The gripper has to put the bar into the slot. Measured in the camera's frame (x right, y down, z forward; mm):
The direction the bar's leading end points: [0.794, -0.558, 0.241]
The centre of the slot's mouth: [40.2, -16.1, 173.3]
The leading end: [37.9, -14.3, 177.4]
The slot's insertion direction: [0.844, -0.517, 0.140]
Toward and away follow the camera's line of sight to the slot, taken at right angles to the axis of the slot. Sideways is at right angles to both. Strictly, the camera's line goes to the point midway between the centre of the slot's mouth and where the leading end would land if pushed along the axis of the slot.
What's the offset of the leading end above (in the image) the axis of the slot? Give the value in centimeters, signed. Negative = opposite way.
-0.01

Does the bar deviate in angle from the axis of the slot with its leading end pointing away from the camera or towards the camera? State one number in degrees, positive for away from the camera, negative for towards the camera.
5.7

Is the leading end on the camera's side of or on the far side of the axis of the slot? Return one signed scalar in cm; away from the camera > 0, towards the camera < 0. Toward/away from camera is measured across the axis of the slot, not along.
0.45

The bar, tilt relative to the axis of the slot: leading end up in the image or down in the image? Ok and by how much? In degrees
up, 3.7°
